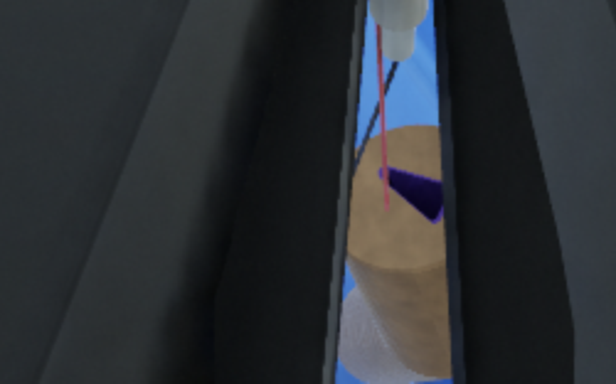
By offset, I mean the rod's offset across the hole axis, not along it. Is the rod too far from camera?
No
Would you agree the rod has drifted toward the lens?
Yes
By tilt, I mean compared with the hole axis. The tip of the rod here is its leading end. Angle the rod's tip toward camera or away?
toward
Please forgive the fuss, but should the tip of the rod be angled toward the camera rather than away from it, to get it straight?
Yes
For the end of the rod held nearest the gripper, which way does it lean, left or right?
right
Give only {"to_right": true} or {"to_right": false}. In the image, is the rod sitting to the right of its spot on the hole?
{"to_right": false}
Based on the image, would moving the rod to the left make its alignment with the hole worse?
Yes
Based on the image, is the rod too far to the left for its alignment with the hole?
Yes
